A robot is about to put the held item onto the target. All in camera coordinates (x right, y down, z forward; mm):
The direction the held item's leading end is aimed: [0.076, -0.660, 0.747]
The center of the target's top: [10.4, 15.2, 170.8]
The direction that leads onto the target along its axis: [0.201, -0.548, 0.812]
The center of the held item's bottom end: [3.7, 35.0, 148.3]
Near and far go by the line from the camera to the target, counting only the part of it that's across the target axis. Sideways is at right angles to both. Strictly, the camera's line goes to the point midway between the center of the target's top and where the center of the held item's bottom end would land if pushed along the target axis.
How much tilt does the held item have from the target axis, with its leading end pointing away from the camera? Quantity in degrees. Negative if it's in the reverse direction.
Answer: -6
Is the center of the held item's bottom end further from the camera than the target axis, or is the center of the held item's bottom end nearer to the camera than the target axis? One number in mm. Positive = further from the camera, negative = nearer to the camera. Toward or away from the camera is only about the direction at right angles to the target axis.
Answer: 3.9
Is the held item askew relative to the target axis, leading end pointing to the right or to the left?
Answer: Left
